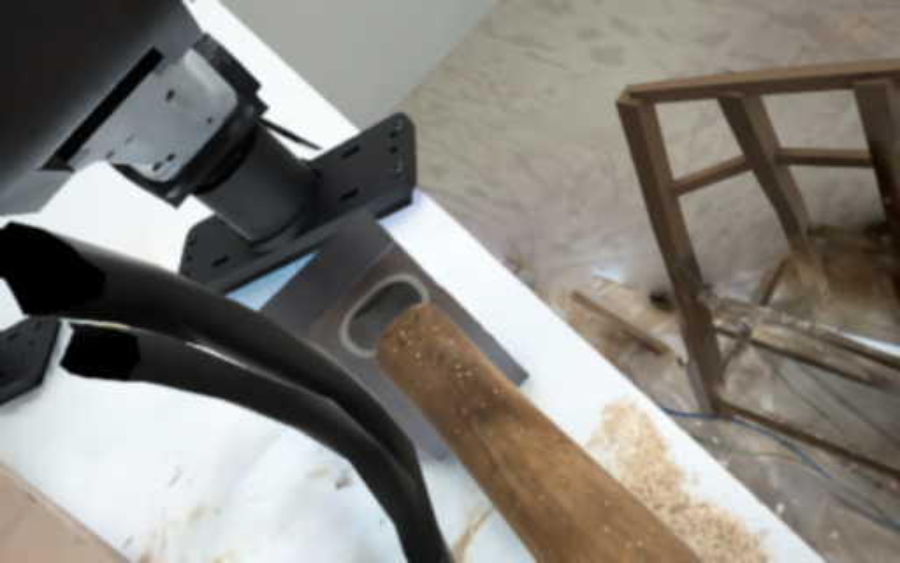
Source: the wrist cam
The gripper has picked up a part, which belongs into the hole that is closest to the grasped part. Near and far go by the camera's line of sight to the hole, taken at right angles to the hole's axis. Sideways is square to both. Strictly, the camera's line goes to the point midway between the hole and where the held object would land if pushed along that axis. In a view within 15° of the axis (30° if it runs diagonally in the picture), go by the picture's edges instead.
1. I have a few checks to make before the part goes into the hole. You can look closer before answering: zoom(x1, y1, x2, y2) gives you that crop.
zoom(230, 93, 700, 563)
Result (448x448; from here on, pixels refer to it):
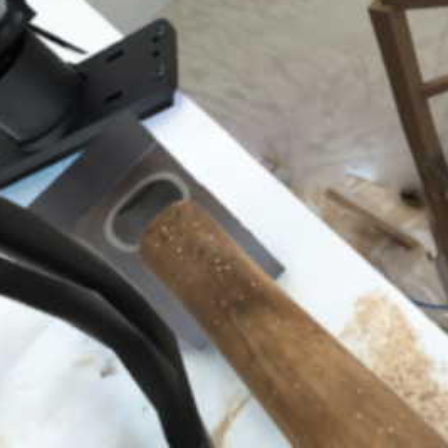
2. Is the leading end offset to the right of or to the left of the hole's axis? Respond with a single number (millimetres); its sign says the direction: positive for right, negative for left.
1.6
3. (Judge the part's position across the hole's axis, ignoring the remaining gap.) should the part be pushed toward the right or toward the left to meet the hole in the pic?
toward the left
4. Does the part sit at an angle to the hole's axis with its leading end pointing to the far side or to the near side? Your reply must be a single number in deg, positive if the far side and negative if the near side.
7.8
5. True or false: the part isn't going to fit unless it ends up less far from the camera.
False
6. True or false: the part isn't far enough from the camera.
True
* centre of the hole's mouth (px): x=148, y=212
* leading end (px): x=167, y=231
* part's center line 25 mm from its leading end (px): x=196, y=261
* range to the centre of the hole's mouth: 28.8 cm
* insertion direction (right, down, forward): [-0.47, -0.49, 0.73]
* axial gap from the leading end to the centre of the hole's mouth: 17.2 mm
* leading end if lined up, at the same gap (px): x=166, y=236
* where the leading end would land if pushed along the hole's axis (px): x=149, y=207
